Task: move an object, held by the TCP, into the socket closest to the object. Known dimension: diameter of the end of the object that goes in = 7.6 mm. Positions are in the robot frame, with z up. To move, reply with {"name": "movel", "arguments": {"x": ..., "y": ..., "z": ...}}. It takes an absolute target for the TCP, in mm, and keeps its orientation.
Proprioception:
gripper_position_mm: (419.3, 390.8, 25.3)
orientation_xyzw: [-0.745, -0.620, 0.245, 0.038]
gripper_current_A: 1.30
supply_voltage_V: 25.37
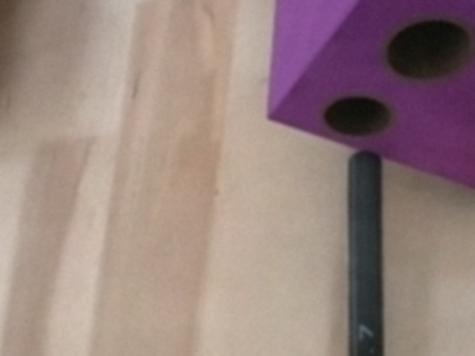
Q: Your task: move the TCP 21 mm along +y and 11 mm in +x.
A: {"name": "movel", "arguments": {"x": 430.3, "y": 411.8, "z": 25.3}}
